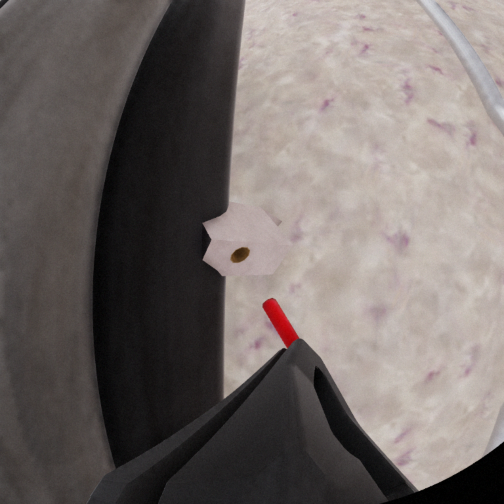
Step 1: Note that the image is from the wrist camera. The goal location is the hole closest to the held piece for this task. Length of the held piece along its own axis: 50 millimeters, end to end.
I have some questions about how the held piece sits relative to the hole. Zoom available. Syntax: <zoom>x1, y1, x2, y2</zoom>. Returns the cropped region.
<zoom>190, 210, 330, 350</zoom>
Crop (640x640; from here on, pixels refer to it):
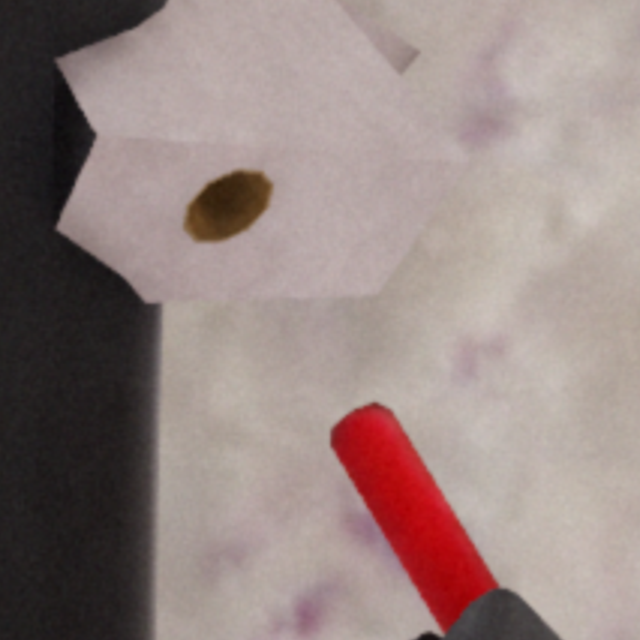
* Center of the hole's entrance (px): (228, 206)
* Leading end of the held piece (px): (351, 410)
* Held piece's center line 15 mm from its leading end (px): (440, 557)
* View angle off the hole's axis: 53 deg
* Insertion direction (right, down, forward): [-0.45, -0.67, 0.59]
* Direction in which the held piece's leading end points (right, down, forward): [-0.50, -0.82, 0.29]
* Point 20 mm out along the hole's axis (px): (327, 362)
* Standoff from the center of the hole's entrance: 23.7 mm
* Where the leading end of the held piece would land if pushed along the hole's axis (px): (233, 224)

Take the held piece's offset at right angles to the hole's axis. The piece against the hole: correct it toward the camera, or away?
toward the camera

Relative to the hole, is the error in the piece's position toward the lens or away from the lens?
Away from the lens

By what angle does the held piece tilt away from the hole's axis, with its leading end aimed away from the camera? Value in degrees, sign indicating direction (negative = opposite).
-19

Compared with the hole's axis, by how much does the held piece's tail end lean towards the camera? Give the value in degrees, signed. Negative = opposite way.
-19
